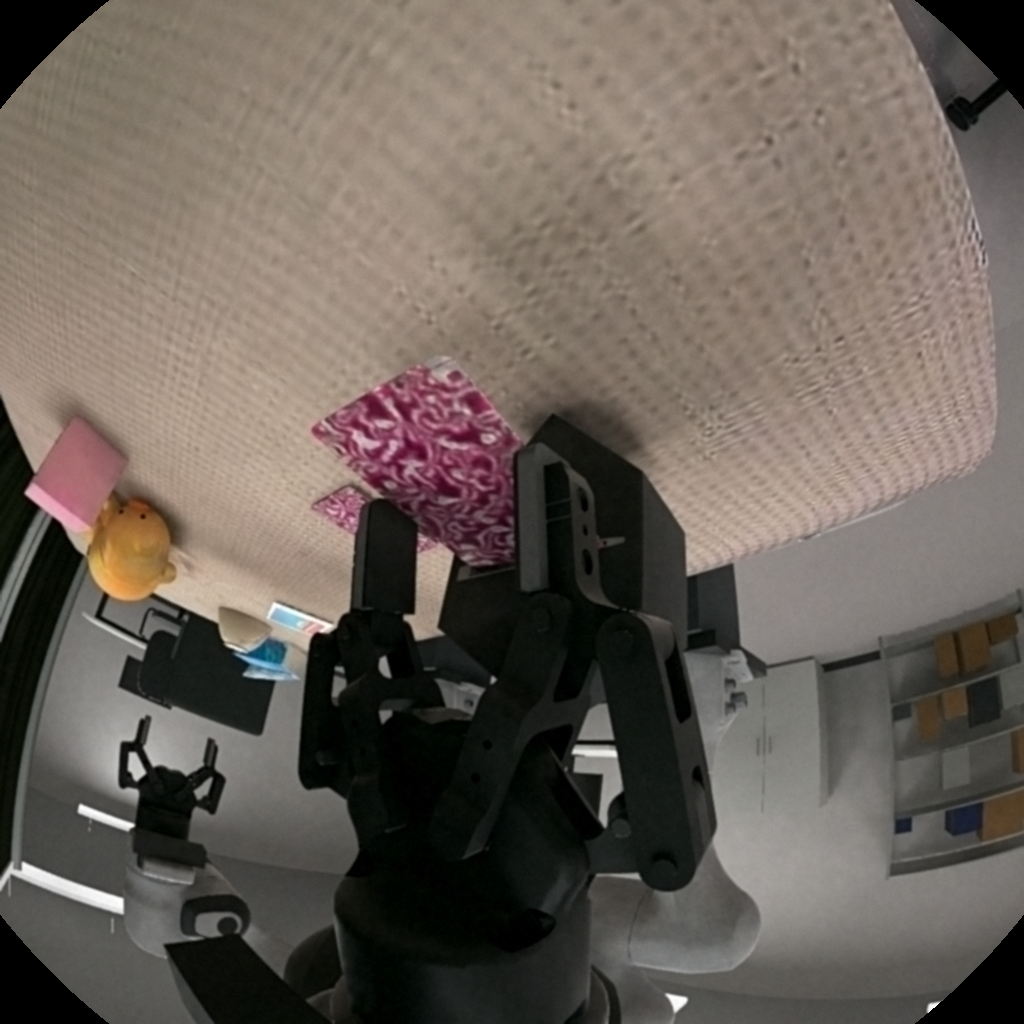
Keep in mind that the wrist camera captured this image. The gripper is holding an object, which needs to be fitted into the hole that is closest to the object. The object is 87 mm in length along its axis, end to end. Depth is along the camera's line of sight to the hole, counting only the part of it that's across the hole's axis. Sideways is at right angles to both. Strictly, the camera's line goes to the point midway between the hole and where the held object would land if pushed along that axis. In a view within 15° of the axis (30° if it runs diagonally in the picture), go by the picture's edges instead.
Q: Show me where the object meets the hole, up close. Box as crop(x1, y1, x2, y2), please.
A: crop(200, 260, 650, 710)
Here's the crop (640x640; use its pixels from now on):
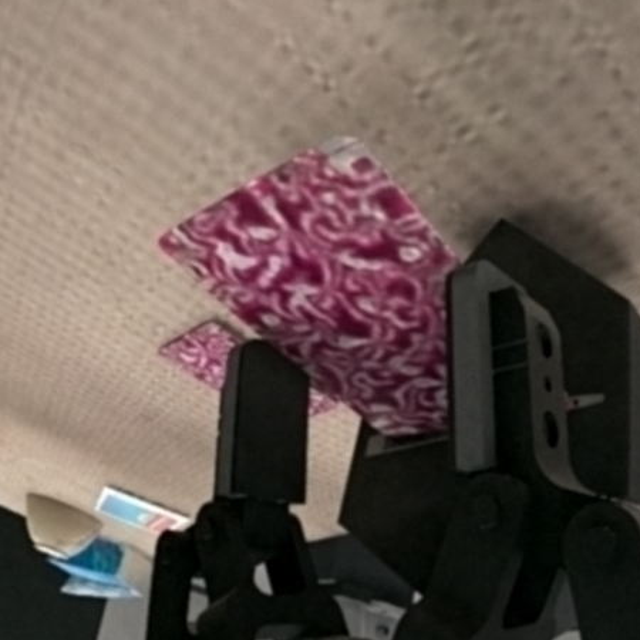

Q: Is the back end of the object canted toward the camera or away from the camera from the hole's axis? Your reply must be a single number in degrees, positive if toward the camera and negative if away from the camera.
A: 1

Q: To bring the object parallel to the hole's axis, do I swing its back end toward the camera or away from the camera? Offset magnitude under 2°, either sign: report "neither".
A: neither

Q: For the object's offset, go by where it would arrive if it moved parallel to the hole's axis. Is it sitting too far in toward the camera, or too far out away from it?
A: Too far in toward the camera

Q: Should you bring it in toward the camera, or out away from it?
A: Out away from it
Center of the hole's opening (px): (471, 420)
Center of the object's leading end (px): (475, 424)
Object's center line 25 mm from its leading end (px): (421, 373)
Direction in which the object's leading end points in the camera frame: [0.54, 0.55, 0.64]
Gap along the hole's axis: 1.8 mm
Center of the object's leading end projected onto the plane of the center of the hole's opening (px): (479, 427)
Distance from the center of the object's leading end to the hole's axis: 3.7 mm
